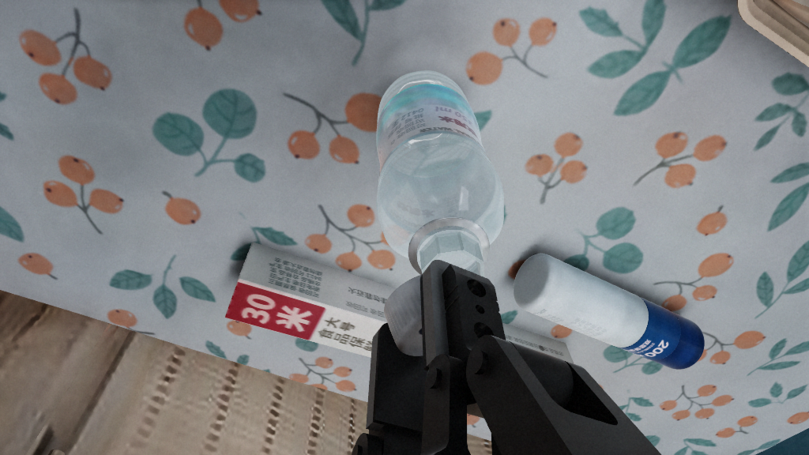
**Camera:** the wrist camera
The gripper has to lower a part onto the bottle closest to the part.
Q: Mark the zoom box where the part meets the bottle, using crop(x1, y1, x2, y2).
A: crop(300, 200, 530, 430)
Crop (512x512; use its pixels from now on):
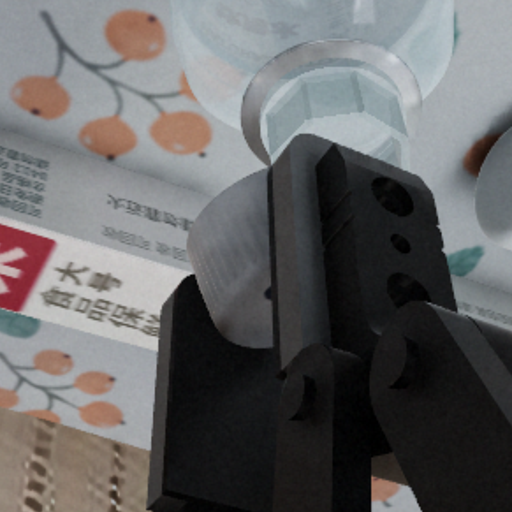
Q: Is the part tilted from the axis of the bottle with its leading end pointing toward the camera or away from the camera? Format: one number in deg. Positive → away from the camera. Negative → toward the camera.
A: -13
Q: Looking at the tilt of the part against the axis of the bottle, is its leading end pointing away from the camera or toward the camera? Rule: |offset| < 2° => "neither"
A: Toward
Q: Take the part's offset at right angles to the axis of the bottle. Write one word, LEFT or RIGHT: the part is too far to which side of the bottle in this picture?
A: LEFT
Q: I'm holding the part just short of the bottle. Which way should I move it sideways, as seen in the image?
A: Right.
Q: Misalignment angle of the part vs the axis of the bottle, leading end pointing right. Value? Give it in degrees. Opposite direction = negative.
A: -16
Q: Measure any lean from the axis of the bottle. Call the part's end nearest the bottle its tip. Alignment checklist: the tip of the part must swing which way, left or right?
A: right
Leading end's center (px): (274,220)
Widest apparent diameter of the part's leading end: 185 px
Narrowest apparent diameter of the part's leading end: 98 px
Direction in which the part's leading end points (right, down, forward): [-0.34, -0.68, 0.65]
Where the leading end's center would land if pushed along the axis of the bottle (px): (270,179)
